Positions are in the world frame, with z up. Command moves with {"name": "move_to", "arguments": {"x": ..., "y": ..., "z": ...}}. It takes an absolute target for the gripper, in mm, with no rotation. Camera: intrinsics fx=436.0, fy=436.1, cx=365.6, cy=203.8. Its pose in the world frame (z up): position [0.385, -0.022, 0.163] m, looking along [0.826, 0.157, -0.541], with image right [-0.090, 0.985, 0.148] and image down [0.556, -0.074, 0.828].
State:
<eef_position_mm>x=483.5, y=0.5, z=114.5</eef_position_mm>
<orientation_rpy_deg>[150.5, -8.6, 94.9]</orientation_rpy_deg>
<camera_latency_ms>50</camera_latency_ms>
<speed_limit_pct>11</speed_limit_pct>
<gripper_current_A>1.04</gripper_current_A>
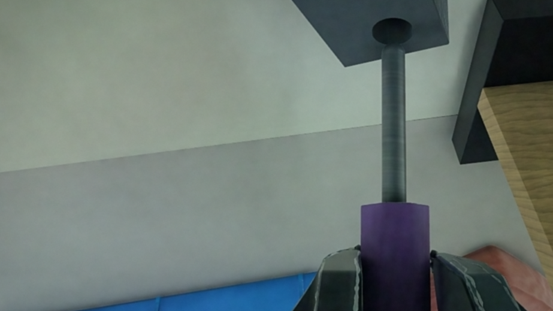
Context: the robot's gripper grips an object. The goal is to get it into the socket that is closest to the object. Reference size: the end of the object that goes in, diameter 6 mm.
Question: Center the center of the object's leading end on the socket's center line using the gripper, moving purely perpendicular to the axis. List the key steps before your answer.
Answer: Now at x=483.5, y=0.5, z=114.5
Move by x=-0.3, y=-0.2, z=0.1
x: 483.5 - 0.3 = 483.2
y: 0.5 - 0.2 = 0.3
z: 114.5 + 0.1 = 114.6
Answer: {"name": "move_to", "arguments": {"x": 483.2, "y": 0.3, "z": 114.6}}
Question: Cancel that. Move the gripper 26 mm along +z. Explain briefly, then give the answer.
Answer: Now at x=483.5, y=0.5, z=114.5
Move by x=0.0, y=0.0, z=26.0
x: 483.5 + 0.0 = 483.5
y: 0.5 + 0.0 = 0.5
z: 114.5 + 26.0 = 140.5
Answer: {"name": "move_to", "arguments": {"x": 483.5, "y": 0.5, "z": 140.5}}
